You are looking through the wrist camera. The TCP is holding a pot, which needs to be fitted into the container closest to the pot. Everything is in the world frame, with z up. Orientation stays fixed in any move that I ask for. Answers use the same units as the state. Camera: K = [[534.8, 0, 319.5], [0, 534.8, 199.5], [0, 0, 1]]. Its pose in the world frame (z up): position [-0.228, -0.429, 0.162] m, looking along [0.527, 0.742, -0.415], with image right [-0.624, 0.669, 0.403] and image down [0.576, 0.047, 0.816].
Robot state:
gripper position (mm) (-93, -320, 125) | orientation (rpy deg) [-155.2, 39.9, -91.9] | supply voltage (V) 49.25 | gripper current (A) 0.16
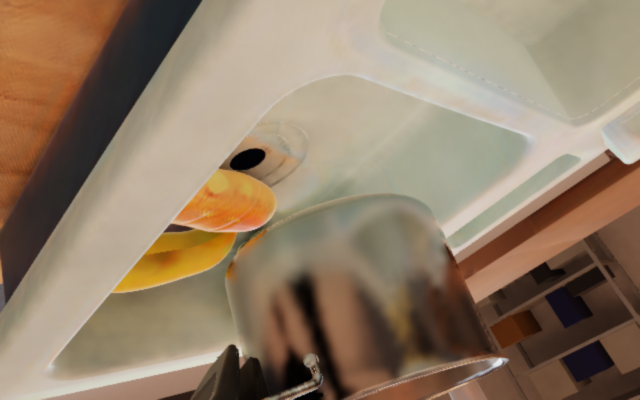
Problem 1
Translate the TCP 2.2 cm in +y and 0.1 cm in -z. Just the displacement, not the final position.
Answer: (0, 22, -1)
